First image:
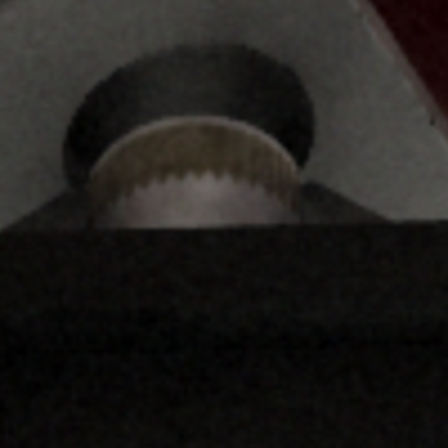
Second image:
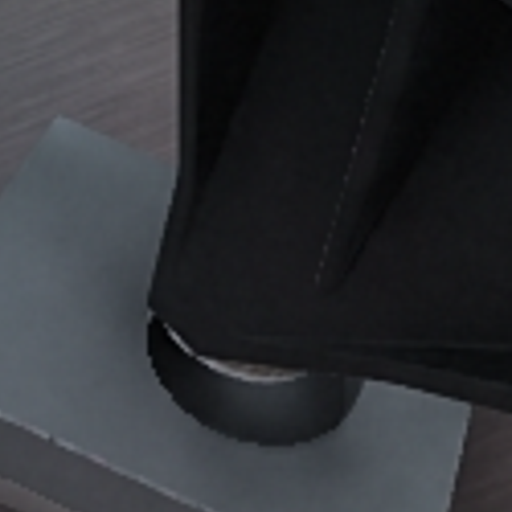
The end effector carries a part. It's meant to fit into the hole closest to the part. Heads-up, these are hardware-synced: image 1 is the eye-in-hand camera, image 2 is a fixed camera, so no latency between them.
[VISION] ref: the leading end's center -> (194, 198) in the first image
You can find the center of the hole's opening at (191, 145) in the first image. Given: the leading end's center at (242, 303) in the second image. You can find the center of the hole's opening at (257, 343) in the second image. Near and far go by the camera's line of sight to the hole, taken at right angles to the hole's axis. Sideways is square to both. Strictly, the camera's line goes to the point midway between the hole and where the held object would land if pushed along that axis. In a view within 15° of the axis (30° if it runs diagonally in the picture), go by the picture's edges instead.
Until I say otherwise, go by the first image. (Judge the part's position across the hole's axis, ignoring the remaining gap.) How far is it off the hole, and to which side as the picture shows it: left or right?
1.1 mm to the left
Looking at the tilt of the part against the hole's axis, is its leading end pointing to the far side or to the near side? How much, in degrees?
2 deg to the far side
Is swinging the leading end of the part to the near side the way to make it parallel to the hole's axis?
Yes
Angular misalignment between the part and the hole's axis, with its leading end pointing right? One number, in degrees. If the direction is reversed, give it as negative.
+8
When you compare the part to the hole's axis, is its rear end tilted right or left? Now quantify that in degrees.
8 deg left
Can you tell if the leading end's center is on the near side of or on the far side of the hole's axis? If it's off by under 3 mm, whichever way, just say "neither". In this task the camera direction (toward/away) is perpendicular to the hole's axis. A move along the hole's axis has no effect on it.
Far side
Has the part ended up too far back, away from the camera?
Yes
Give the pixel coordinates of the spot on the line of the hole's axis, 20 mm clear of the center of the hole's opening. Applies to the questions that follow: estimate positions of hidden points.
(217, 267)
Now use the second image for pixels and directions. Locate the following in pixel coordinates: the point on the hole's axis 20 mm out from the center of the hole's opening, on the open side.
(296, 268)
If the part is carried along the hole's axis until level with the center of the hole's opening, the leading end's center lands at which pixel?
(235, 317)
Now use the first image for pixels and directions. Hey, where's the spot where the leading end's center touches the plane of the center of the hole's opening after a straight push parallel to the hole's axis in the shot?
(189, 175)
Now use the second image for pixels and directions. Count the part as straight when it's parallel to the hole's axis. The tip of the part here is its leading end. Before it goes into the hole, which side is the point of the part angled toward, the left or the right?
It's angled toward the left.
